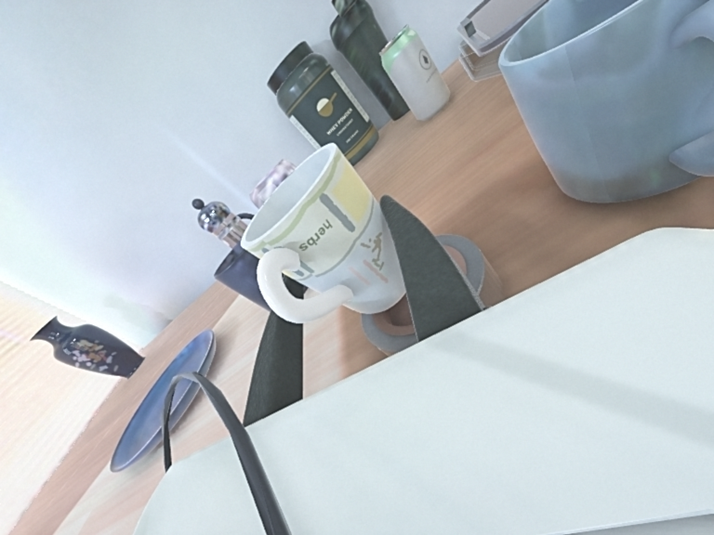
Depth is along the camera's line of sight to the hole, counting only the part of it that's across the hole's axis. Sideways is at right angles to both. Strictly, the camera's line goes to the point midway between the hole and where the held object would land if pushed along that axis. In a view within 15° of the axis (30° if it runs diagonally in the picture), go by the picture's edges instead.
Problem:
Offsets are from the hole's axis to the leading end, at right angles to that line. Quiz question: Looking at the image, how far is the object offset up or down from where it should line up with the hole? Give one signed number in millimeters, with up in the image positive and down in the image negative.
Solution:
-12.6 mm
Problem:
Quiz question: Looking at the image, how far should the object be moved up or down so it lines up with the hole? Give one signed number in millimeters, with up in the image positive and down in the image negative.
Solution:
+12.6 mm
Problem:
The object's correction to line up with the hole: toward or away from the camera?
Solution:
Toward
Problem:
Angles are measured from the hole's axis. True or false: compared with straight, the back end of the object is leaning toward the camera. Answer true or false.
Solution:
true
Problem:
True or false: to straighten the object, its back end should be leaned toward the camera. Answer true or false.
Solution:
false
